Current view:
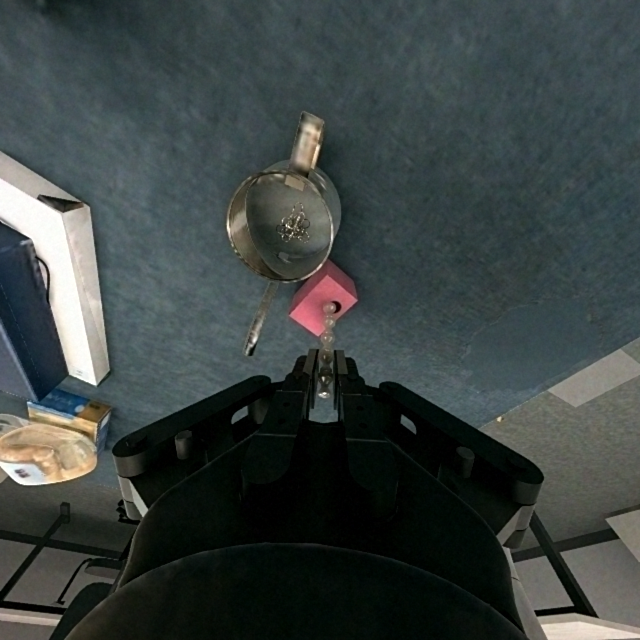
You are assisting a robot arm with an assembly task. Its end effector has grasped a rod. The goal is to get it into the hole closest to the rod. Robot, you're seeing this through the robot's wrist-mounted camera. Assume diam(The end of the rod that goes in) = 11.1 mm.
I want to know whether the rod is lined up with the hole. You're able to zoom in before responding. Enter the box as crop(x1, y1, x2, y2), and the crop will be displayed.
crop(270, 260, 370, 360)
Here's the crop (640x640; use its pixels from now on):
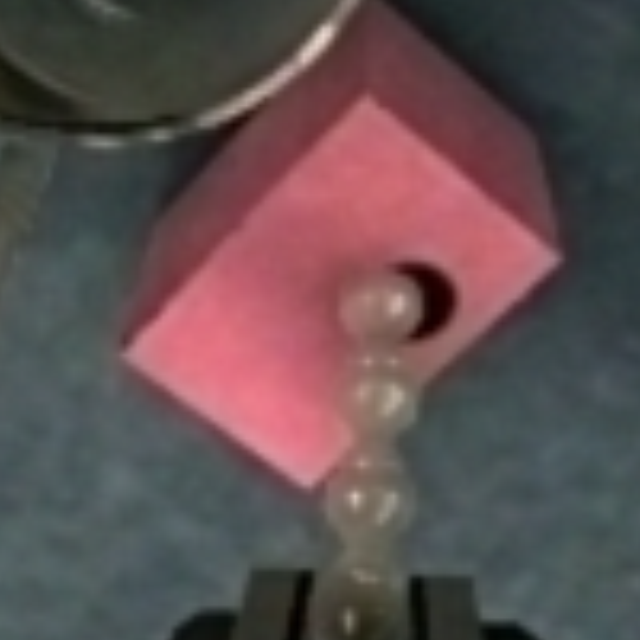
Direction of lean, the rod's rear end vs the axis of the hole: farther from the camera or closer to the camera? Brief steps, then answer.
If it were straight, the rod would be seen about 29° from end-on
It's seen about 47° from end-on
Its rear end leans 47 - 29 = 18° farther from the camera, so its leading end points closer to the camera
=> farther
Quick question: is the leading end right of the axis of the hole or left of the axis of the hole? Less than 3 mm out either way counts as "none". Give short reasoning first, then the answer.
Leading end at (381, 293), hole at (411, 302)
Gap along the axis ≈ 2.0 mm
Pushed straight in, it lands at (381, 286)
Its miss has a component of 30.1 px left
Scale that way ≈ 7.34 px/mm
Offset = 30.1 / 7.34 = 4.1 mm
=> left
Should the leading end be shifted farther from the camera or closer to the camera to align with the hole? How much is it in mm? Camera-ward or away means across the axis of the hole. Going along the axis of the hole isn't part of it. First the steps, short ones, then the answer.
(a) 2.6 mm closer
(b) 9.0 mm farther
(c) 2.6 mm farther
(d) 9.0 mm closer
Leading end at (381, 293), hole at (411, 302)
Gap along the axis ≈ 2.0 mm
Pushed straight in, it lands at (381, 286)
Its miss has a component of 16.5 px closer to the camera
Scale that way ≈ 6.42 px/mm
Offset = 16.5 / 6.42 = 2.6 mm
=> c
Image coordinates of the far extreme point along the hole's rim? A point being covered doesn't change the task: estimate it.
(412, 339)
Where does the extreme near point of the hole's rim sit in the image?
(411, 263)
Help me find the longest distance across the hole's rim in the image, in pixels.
87 px
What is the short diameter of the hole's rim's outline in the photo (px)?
76 px
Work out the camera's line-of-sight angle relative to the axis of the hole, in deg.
29°
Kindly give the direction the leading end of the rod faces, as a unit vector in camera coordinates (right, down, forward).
[0.07, -0.77, 0.64]
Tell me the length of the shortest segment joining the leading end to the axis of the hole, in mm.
4.8 mm
